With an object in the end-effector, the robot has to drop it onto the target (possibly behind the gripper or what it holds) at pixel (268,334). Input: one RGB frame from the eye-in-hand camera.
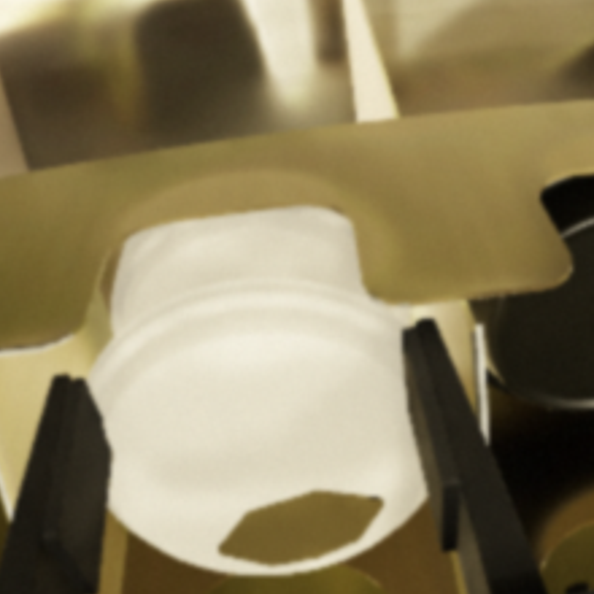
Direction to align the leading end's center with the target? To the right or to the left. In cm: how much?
right, 0.03 cm

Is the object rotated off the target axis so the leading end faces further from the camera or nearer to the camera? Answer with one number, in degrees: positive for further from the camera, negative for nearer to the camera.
4

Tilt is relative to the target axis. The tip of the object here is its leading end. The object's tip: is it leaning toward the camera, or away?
away

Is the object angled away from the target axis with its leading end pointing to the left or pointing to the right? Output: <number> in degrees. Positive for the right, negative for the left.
-2

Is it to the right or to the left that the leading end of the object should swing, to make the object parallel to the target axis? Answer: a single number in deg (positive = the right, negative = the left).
2
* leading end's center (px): x=265, y=439
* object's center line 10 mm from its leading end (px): x=266, y=468
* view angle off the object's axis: 42 deg
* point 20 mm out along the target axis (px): x=267, y=381
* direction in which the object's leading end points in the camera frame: [-0.05, -0.52, 0.85]
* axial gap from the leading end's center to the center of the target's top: 4.16 cm
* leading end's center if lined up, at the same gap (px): x=266, y=440
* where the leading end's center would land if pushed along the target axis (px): x=266, y=333
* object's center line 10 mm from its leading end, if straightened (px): x=265, y=470
